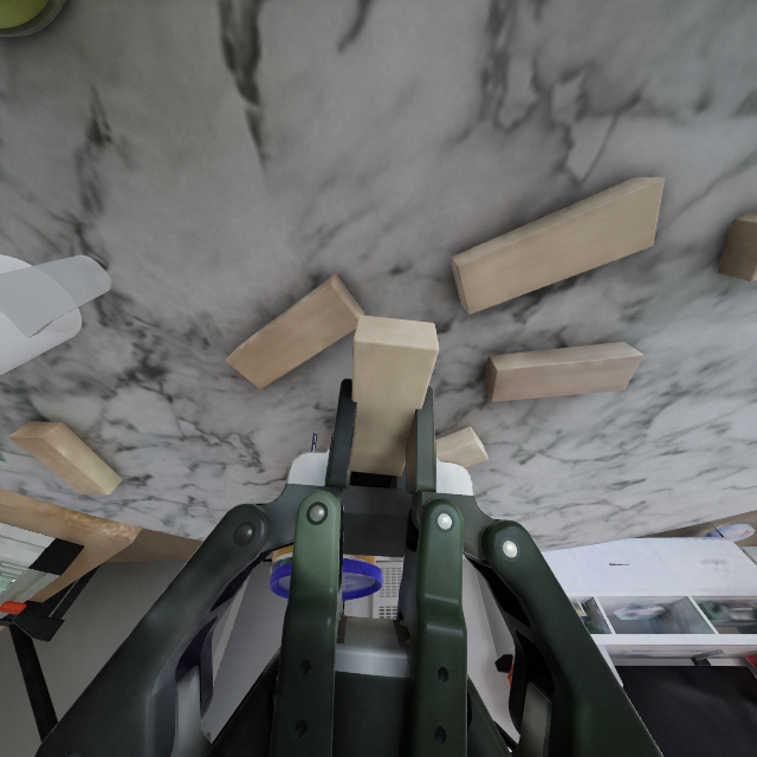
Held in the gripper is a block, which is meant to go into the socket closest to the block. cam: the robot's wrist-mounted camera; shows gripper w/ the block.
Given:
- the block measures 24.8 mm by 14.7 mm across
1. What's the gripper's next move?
Swing the block's rear end 6° away from the camera, pivoting on its leading end. Roll it 2° counterclockwise, as seen from its rear end. Shift the block 0.18 cm left and 0.28 cm toward the camera. Then guide it straight in.

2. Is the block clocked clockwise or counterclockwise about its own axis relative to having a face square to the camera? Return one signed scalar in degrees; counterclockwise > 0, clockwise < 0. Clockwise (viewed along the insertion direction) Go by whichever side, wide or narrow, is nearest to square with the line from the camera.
4
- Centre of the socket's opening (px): x=371, y=472
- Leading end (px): x=376, y=460
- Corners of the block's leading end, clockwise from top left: x=354, y=445, x=401, y=450, x=401, y=477, x=350, y=471
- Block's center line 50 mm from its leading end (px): x=387, y=389
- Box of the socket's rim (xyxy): [344, 457, 397, 489]
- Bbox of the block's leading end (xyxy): [350, 445, 401, 477]
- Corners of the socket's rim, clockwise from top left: x=347, y=457, x=396, y=461, x=397, y=489, x=344, y=485
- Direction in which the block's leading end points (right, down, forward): [-0.08, 0.74, 0.67]
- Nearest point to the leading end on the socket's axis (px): x=372, y=464
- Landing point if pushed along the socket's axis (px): x=375, y=468
